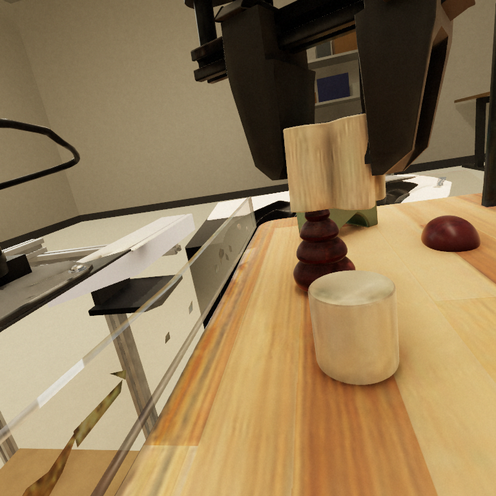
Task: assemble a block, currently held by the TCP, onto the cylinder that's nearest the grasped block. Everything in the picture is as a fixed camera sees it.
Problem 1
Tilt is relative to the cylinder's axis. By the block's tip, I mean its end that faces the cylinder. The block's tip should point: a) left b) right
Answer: b
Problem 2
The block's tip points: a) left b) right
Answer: a
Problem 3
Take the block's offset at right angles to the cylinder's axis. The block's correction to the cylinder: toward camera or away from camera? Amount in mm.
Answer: Away from camera, 1.4 mm.
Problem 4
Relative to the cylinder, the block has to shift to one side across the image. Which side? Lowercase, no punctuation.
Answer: right
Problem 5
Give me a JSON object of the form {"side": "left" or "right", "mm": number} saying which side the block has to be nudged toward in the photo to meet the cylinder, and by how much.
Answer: {"side": "right", "mm": 0.9}
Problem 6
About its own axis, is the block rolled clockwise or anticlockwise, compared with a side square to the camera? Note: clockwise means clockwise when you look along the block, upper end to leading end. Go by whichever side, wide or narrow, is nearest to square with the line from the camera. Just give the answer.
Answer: Clockwise
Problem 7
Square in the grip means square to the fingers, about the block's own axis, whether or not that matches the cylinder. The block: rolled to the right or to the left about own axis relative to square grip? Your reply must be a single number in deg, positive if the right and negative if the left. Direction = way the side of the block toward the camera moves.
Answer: 7
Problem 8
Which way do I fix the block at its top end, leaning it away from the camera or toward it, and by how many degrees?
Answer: Toward the camera, 4°
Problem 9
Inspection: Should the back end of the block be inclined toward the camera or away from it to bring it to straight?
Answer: The back end should be inclined 4° toward the camera.
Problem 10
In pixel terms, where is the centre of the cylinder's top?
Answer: (349, 285)
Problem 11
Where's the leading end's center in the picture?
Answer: (339, 204)
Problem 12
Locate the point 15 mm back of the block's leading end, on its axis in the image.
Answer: (336, 155)
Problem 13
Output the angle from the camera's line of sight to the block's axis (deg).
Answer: 82°
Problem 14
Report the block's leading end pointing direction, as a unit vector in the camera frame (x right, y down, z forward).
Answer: [0.13, 0.96, 0.23]
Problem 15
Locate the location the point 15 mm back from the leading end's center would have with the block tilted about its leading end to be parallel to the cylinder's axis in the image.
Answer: (335, 156)
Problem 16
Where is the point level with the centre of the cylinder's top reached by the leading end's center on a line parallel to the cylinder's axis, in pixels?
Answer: (347, 287)
